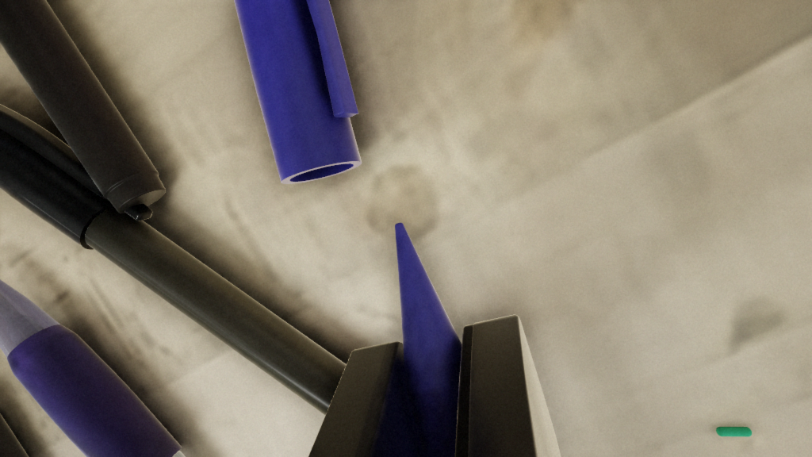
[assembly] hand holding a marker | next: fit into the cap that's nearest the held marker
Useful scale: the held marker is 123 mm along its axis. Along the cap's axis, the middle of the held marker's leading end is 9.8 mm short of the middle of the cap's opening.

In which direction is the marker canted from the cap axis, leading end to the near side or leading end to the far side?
far side
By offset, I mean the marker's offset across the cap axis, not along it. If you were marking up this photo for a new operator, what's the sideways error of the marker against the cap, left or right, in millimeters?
Right, 8.2 mm
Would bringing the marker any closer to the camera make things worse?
Yes
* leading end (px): [398, 223]
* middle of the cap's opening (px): [322, 172]
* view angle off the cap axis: 82°
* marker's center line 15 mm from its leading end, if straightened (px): [428, 335]
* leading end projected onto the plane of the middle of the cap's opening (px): [378, 148]
